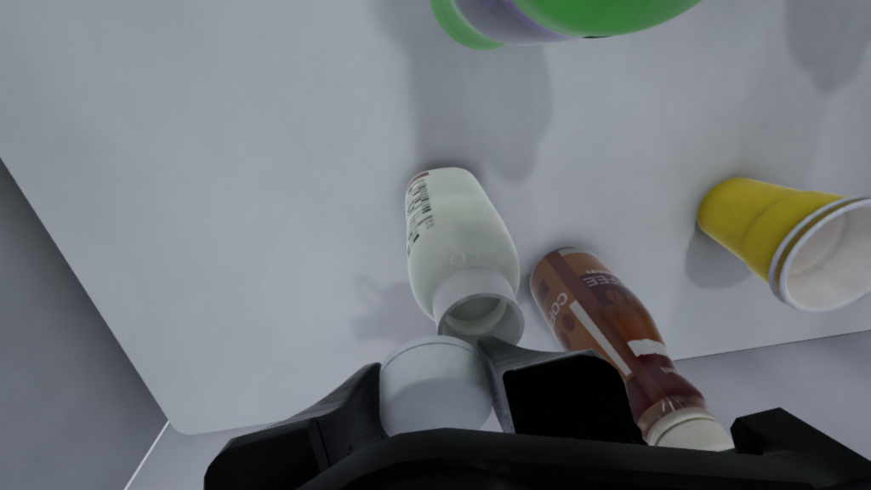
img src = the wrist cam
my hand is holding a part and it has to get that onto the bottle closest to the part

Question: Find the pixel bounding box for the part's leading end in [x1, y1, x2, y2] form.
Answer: [379, 335, 482, 408]

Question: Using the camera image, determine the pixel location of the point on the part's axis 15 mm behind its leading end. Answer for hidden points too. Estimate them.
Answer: (436, 409)

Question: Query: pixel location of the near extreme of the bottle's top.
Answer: (475, 293)

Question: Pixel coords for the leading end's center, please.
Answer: (431, 374)

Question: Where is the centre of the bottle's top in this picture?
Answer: (481, 329)

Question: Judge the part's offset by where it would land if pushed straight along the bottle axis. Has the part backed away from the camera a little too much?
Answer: Yes

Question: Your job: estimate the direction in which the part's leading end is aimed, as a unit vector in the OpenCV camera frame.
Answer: [-0.11, -0.49, 0.86]

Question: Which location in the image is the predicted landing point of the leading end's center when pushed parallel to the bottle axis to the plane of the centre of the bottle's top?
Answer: (430, 361)

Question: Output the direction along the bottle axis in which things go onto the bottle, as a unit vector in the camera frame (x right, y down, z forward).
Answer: [-0.09, -0.44, 0.89]

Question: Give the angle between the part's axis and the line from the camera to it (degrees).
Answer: 49 degrees

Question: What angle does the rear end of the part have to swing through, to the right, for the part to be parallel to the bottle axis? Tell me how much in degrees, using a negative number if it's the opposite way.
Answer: -1

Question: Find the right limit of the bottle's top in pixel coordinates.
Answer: (524, 321)

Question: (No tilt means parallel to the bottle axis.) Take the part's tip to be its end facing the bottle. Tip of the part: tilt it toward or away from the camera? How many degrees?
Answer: Away, 4°

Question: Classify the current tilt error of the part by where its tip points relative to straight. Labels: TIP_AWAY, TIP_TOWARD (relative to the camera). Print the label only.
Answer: TIP_TOWARD

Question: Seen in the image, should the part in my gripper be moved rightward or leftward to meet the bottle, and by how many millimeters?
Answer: Rightward, 21.5 mm
